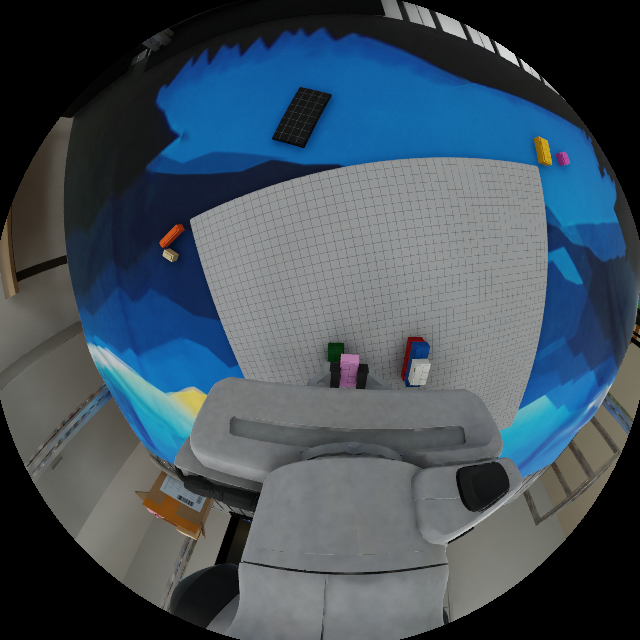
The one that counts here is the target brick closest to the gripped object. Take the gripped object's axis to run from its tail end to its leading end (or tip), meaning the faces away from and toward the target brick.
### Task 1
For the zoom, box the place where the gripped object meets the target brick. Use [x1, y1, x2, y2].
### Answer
[310, 320, 410, 420]
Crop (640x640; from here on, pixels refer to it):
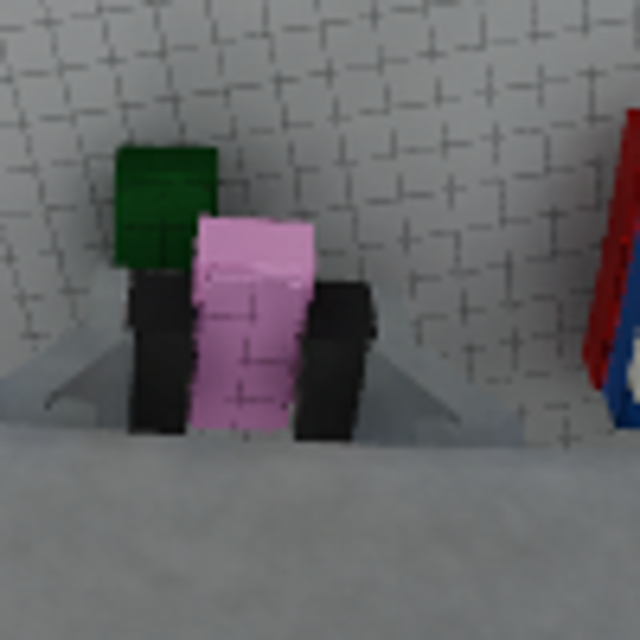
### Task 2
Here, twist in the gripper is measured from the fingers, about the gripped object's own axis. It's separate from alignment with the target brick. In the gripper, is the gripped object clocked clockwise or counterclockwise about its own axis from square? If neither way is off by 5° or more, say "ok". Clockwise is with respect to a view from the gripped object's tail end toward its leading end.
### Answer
ok
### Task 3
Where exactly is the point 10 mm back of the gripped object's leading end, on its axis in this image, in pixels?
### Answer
(245, 352)
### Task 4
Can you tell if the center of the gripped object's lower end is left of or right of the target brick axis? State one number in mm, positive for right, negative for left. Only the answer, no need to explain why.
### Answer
+12
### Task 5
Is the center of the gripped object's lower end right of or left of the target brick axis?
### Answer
right
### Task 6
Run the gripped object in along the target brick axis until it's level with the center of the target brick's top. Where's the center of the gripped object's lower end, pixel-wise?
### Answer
(244, 255)
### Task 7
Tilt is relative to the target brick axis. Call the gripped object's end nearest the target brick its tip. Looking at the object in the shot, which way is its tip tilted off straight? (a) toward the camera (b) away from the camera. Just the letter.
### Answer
a
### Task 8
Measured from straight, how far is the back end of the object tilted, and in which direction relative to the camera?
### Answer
8°, away from the camera
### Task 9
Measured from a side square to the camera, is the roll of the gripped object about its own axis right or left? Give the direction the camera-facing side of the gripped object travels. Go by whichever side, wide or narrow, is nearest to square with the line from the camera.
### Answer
right
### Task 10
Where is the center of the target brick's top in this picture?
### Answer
(163, 271)
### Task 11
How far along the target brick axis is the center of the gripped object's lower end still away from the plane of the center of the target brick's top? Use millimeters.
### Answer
13 mm
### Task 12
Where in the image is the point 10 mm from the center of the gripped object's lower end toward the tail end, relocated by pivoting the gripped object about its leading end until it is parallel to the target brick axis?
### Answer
(245, 344)
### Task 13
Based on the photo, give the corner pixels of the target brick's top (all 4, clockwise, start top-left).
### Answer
(118, 185), (212, 188), (205, 350), (117, 347)
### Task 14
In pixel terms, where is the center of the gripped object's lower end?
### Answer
(245, 303)
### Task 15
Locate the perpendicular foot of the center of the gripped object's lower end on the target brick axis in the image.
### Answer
(160, 319)
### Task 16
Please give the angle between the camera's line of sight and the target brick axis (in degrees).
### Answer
33°
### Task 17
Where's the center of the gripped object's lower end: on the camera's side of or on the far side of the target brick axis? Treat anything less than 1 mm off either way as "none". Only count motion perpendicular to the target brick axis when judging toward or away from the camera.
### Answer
camera's side
